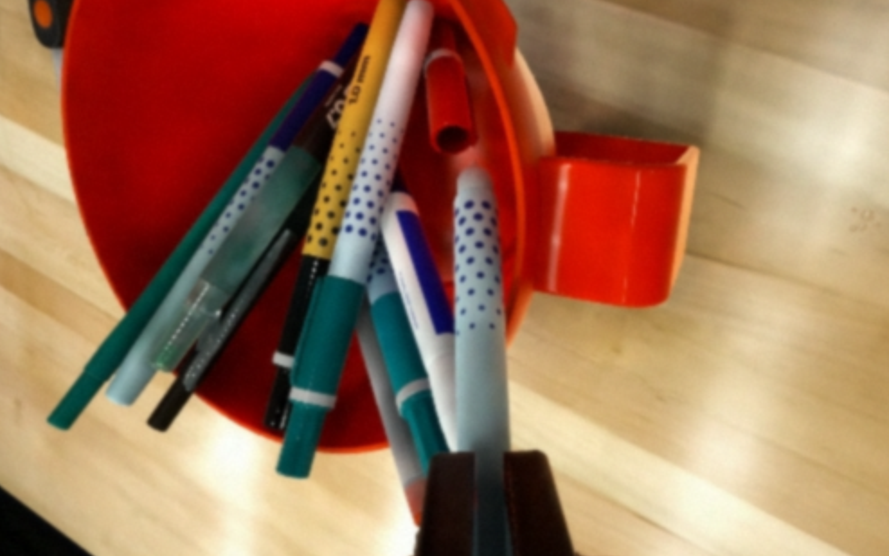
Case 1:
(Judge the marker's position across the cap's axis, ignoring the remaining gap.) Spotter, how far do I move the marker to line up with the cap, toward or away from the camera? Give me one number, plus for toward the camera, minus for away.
-5.6 mm

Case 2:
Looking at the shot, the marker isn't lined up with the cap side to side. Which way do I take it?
Left

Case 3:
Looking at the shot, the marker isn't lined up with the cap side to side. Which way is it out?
Right

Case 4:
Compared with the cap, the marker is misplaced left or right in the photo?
Right

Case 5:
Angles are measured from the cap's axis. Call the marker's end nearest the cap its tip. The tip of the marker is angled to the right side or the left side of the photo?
It is angled to the right side.
